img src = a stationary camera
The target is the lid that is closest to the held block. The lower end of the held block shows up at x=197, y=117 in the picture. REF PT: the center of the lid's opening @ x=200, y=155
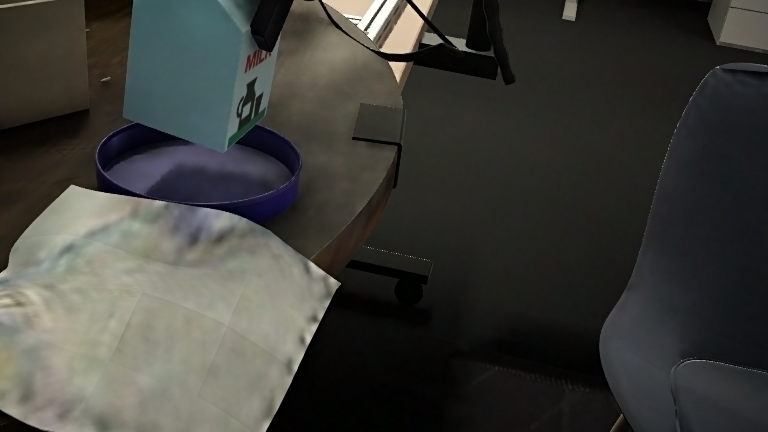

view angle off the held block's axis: 65 degrees
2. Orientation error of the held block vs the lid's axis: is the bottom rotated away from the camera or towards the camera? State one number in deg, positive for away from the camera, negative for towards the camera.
2
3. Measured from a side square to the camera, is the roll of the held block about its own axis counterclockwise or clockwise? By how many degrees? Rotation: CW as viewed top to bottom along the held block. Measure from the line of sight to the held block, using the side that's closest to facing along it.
clockwise, 20 degrees
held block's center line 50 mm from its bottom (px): x=215, y=13
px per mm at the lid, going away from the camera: 1.0
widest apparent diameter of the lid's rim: 201 px
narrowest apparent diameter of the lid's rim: 87 px
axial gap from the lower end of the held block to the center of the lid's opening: 17.3 mm
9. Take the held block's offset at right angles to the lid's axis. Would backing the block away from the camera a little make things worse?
Yes
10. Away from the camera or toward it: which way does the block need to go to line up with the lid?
toward
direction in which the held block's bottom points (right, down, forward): [-0.26, 0.84, 0.48]
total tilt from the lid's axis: 8 degrees
